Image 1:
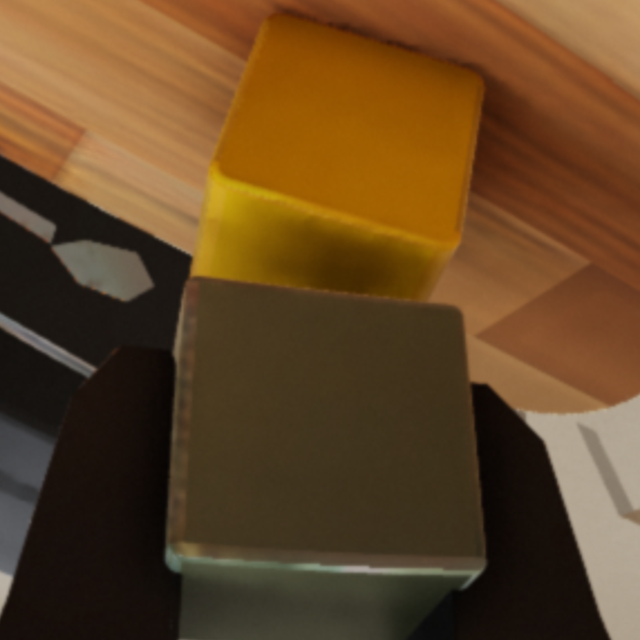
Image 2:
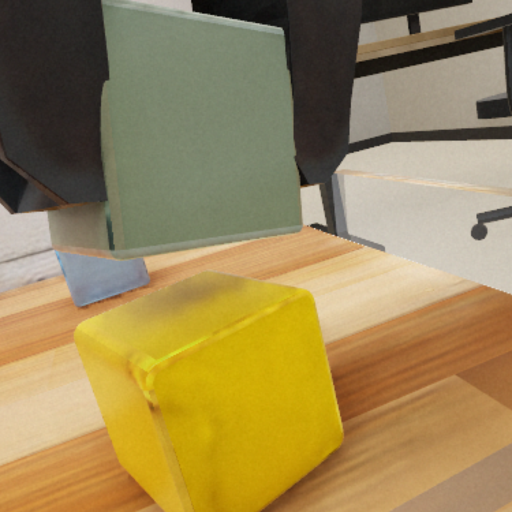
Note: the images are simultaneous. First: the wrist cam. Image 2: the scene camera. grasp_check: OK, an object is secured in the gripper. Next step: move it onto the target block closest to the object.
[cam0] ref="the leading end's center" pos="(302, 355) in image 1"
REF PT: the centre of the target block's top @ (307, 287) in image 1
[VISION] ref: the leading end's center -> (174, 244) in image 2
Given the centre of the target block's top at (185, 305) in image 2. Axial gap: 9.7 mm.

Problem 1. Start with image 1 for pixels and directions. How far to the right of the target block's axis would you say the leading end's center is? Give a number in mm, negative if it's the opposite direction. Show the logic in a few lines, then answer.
Leading end at (302, 355), target block at (307, 287)
Gap along the axis ≈ 9.7 mm
Pushed straight on, it lands at (319, 286)
Its miss has a component of 12.3 px right
Scale that way ≈ 8.42 px/mm
Offset = 12.3 / 8.42 = 1.5 mm
Final answer: 1.5

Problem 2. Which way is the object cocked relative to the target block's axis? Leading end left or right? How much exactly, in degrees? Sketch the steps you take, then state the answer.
Leading end at (302, 355)
30 mm back along its center line: (305, 611)
If it were straight, that would be at (240, 604)
The difference has a component of 64.4 px right
At about 10.0 px/mm, that's 64.4 / 10.0 = 6.4 mm
Its tail end leans asin(6.4 / 30) = 12° that way, so its leading end points left
Final answer: Left, 12 deg

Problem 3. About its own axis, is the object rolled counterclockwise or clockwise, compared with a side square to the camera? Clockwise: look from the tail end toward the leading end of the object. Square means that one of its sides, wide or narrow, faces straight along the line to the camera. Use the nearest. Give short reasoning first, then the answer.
Across its leading end, its midline runs from (173, 343) to (427, 366)
Square to the camera, that would run from (173, 355) to (431, 354)
So it's rolled about 10° clockwise
Final answer: Clockwise
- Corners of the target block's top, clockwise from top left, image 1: (207, 178), (455, 251), (389, 375), (183, 315)
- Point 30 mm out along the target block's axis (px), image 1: (247, 517)
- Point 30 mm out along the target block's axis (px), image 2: (129, 113)
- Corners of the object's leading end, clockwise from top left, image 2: (49, 252), (209, 233), (307, 236), (115, 263)
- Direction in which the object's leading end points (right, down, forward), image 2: [0.07, 0.99, 0.12]
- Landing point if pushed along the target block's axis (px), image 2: (190, 301)
